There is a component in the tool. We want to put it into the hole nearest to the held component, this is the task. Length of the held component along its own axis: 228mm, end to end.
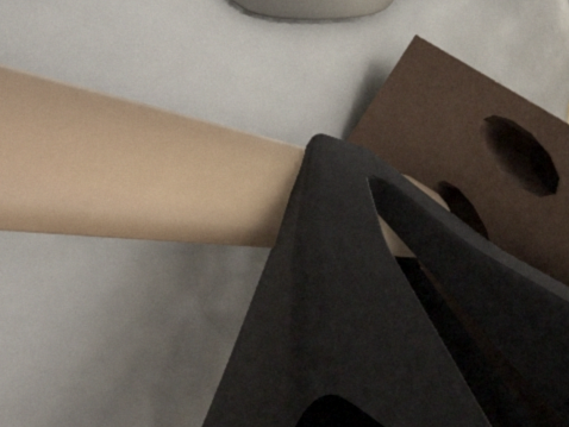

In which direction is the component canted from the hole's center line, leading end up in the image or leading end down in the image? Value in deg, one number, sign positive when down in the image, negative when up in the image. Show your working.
Leading end at [438, 216]
50 mm back along its center line: [228, 178]
If it were straight, that would be at [225, 187]
The difference has a component of 9.7 px up in the image
At about 7.27 px/mm, that's 9.7 / 7.27 = 1.3 mm
Its tail end leans asin(1.3 / 50) = 1° that way, so its leading end points down in the image
=> 1

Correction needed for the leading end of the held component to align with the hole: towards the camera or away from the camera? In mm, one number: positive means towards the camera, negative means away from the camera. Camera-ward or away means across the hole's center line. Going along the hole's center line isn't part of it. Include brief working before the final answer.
Leading end at [438, 216], hole at [458, 221]
Gap along the axis ≈ 6.6 mm
Pushed straight in, it lands at [453, 218]
Its miss has a component of 5.9 px away from the camera
Scale that way ≈ 3.1 px/mm
Offset = 5.9 / 3.1 = 1.9 mm
=> 1.9
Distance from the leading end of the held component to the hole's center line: 2.0 mm
